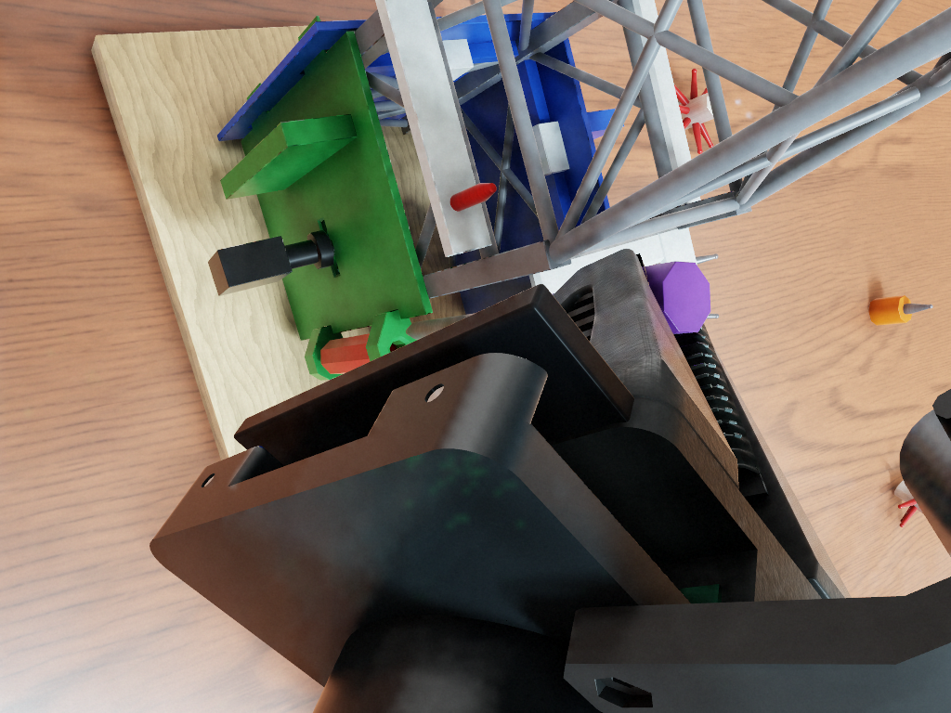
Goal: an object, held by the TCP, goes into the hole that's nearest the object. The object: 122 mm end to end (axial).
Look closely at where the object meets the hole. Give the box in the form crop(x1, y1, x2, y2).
crop(360, 280, 460, 380)
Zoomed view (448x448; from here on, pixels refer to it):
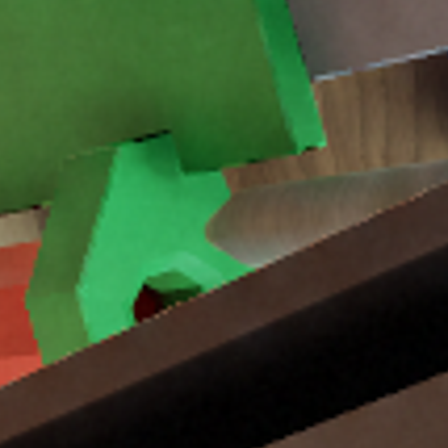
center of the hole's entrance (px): (179, 312)
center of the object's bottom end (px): (215, 231)
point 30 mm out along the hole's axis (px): (374, 286)
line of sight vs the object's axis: 29 degrees
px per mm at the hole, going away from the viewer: 11.3
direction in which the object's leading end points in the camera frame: [-0.56, 0.03, 0.83]
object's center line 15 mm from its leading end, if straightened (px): (312, 215)
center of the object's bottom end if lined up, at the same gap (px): (226, 305)
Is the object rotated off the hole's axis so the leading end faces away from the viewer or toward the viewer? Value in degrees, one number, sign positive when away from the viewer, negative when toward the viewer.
-1
